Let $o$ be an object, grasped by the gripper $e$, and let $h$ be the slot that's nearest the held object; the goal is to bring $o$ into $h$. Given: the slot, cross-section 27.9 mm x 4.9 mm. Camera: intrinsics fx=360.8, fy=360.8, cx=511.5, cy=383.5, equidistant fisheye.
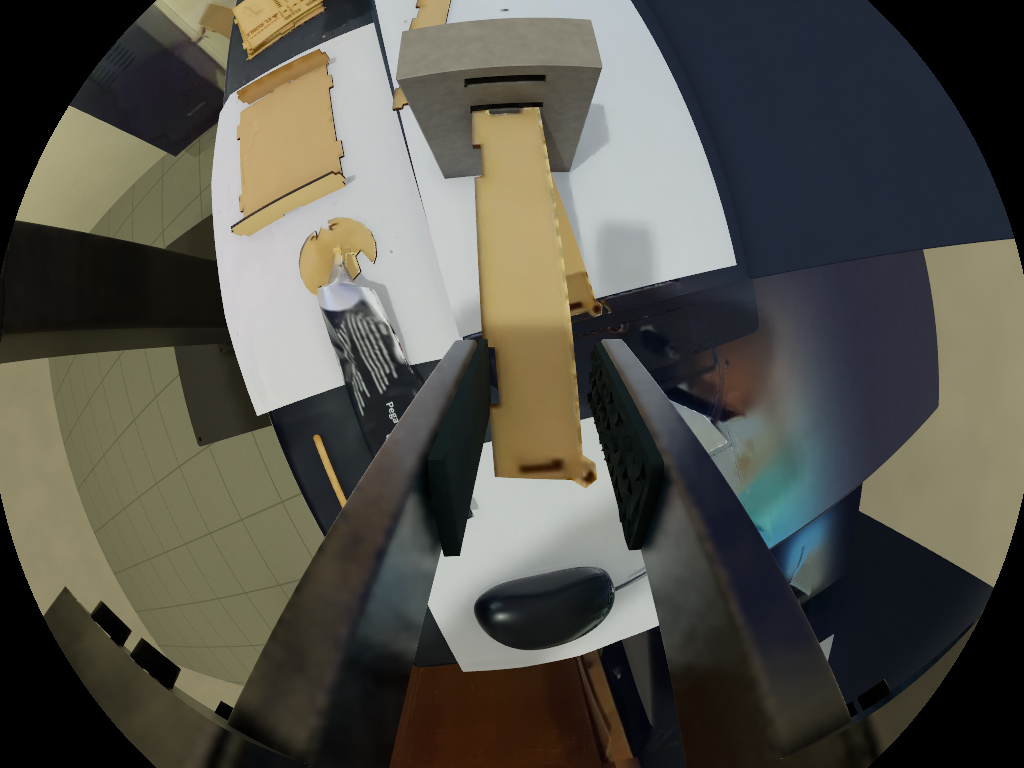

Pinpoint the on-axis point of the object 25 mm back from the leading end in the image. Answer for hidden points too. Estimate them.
(509, 155)

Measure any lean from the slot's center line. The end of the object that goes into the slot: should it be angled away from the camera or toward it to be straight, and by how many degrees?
Toward the camera, 12°

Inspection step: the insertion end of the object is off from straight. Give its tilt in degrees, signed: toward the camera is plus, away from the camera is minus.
-12°

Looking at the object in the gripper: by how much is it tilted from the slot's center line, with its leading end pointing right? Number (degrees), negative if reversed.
-1

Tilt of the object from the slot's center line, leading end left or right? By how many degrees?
1° left

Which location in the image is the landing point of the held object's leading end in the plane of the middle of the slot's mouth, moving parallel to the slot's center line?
(505, 107)

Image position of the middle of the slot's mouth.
(506, 106)

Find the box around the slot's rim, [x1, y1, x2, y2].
[468, 102, 543, 113]

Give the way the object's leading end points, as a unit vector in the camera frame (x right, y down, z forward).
[-0.07, -0.99, 0.09]

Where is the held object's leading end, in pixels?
(505, 110)

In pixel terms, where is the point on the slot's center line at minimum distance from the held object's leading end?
(506, 109)

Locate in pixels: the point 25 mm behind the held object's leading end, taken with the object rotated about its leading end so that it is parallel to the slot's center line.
(508, 164)
